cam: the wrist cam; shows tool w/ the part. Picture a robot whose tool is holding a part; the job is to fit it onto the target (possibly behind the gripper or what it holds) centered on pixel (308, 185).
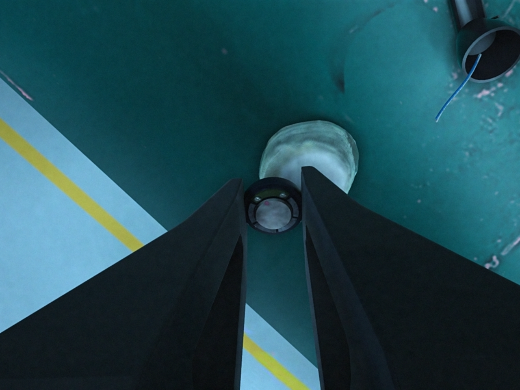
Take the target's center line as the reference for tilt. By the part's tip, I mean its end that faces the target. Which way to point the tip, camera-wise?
Away from the camera.
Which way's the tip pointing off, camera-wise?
Toward the camera.
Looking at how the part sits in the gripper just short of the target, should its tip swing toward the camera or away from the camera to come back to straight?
Its tip should swing 3.2° away from the camera.
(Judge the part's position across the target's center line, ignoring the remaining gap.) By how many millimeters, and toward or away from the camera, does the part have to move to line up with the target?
3 mm toward the camera.
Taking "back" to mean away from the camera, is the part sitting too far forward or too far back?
too far back
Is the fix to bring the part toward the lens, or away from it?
Toward the lens, 3 mm.
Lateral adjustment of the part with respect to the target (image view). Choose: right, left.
Right
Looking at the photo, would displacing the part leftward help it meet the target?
No
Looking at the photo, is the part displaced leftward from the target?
Yes
